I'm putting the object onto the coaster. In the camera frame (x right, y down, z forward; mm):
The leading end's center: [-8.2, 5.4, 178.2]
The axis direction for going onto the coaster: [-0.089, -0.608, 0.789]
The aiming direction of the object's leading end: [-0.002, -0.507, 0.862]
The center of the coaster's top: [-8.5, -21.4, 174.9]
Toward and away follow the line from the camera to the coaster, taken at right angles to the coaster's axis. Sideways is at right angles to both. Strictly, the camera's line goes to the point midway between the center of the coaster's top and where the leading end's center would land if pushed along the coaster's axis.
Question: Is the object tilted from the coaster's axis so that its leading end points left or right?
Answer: Right
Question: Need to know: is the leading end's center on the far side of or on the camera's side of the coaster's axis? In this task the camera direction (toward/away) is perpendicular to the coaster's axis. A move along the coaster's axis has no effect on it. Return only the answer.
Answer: Far side
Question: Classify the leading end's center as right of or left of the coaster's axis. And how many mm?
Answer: 2 mm left
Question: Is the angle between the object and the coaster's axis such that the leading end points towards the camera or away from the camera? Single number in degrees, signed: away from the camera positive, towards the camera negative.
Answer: 7
